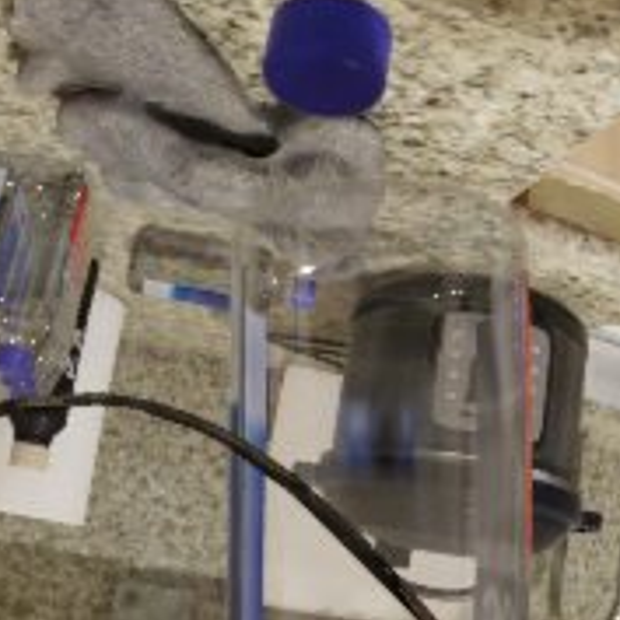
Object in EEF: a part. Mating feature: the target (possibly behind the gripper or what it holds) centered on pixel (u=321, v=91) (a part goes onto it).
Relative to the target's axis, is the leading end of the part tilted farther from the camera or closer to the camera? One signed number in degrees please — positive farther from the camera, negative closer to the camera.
-4
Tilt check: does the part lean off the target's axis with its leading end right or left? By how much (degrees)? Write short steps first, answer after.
Leading end at [375, 218]
50 mm back along its center line: [377, 440]
If it were straight, that would be at [343, 434]
The difference has a component of 35.2 px right
At about 4.75 px/mm, that's 35.2 / 4.75 = 7.4 mm
Its tail end leans asin(7.4 / 50) = 9° that way, so its leading end points left
Final answer: Left, 9°
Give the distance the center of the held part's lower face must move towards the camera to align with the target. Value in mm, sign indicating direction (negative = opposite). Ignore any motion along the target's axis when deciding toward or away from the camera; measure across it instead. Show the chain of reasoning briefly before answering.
Leading end at [375, 218], target at [321, 91]
Gap along the axis ≈ 34.0 mm
Pushed straight on, it lands at [391, 96]
Its miss has a component of 6.0 px closer to the camera
Scale that way ≈ 2.28 px/mm
Offset = 6.0 / 2.28 = 2.6 mm
Final answer: -2.6
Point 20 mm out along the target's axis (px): [309, 159]
